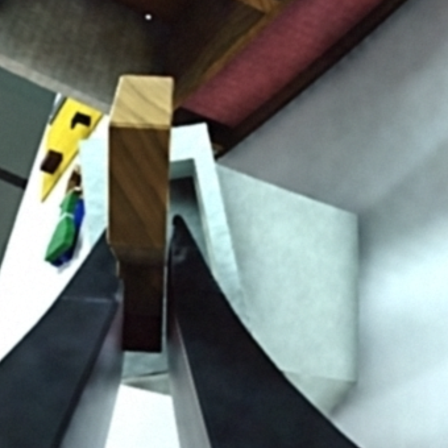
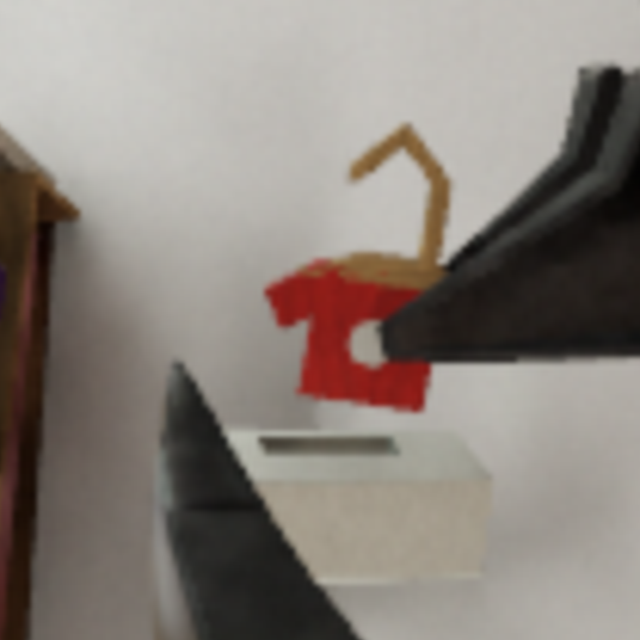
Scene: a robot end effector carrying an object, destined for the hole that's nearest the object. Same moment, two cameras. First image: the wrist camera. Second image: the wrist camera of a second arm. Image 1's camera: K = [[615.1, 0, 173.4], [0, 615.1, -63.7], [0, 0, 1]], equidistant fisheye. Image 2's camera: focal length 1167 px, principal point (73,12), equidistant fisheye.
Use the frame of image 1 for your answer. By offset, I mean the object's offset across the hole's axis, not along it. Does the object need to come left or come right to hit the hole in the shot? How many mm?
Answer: Right, 7 mm

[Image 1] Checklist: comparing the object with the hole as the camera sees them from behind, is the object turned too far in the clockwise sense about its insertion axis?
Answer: Yes

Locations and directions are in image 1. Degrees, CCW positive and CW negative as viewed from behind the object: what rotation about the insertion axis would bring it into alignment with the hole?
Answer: 11.6°

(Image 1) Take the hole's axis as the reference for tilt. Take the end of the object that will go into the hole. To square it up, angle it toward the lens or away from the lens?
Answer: Toward the lens

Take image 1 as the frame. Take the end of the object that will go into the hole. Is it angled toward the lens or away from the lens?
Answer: Away from the lens

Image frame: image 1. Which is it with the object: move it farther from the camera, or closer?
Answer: Move it farther from the camera, 5 mm.

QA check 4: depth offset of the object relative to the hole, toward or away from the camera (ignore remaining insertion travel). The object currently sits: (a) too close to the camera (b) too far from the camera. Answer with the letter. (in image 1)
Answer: a
